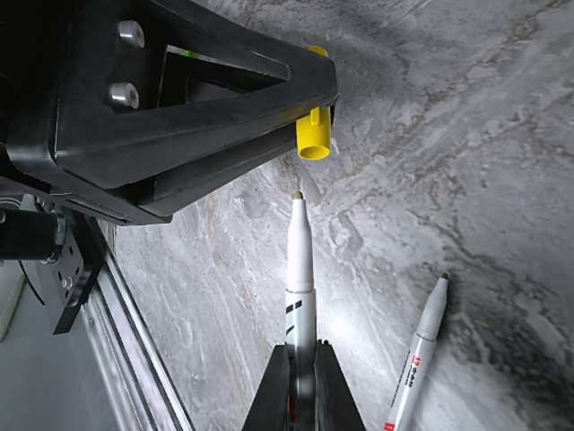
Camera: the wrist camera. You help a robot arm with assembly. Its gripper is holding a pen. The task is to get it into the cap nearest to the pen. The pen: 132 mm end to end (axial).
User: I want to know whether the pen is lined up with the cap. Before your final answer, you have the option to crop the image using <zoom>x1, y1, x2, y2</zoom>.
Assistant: <zoom>220, 130, 390, 300</zoom>
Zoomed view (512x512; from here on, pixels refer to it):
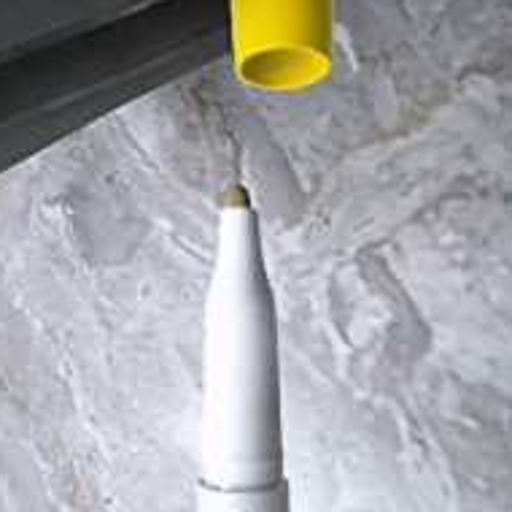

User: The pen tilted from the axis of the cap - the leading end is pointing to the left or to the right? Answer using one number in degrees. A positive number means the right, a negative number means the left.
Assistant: 0

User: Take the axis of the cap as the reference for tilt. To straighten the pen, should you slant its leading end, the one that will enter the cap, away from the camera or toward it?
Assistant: away
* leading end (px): (238, 184)
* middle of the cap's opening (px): (283, 69)
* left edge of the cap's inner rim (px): (241, 70)
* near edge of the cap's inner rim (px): (284, 49)
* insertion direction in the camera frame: [0.00, -0.97, 0.25]
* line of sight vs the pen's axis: 83 degrees
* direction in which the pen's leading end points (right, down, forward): [-0.01, -1.00, 0.03]
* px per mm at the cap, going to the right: 8.8
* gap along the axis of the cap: 13.7 mm
